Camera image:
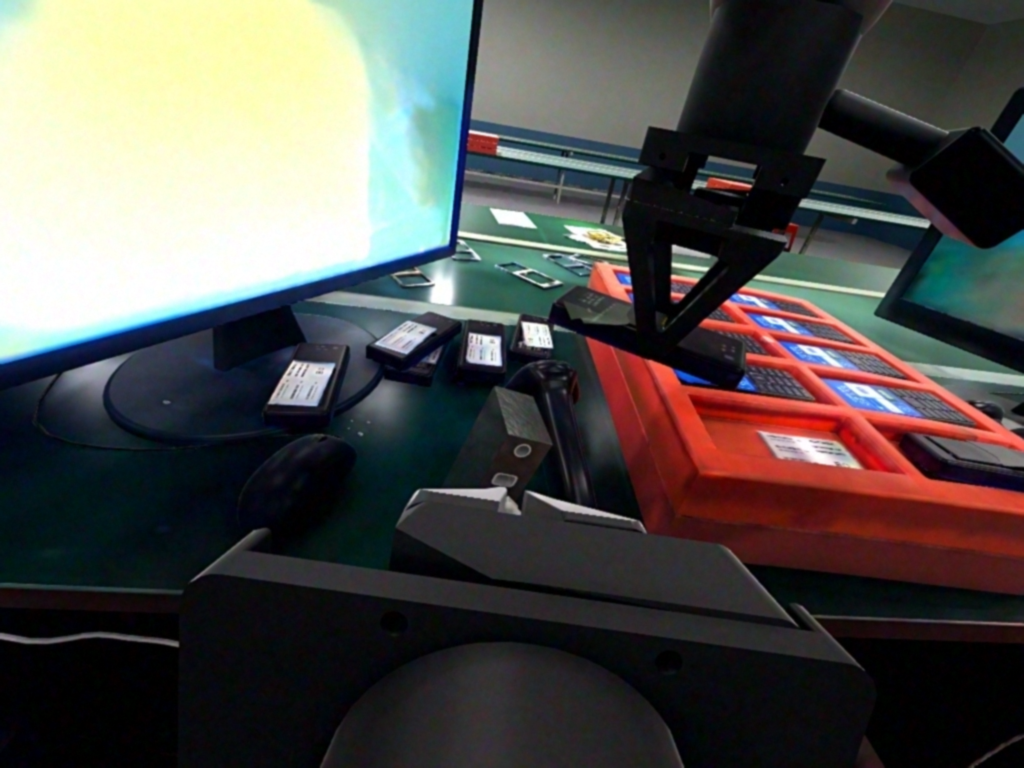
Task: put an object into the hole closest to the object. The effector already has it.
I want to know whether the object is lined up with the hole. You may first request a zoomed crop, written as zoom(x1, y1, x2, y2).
zoom(470, 440, 580, 550)
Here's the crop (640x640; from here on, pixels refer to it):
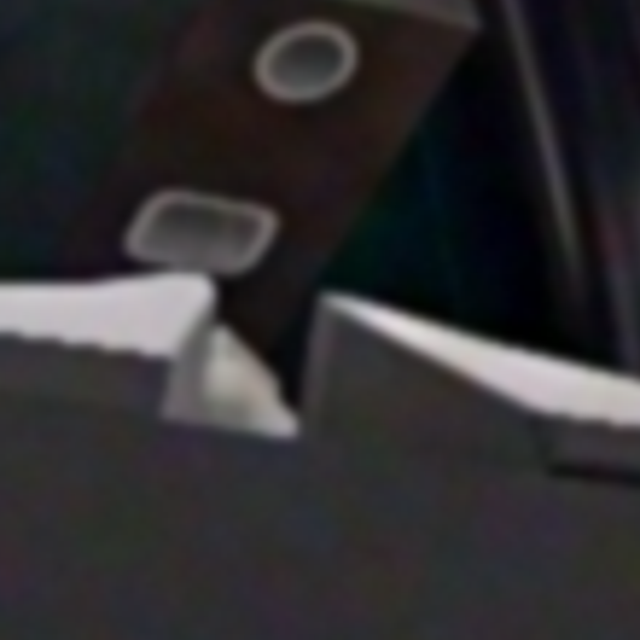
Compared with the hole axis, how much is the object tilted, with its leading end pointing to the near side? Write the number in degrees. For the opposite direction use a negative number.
-18
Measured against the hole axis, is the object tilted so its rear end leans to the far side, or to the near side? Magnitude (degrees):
18° to the near side
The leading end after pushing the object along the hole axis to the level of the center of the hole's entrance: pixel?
(197, 179)
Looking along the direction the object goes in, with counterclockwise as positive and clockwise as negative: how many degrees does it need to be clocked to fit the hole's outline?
25°
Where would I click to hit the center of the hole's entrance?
(201, 233)
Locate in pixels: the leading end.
(242, 357)
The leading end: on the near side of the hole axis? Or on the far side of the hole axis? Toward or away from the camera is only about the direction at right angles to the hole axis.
Near side
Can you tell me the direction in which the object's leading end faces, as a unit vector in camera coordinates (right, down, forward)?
[0.03, -0.32, 0.95]
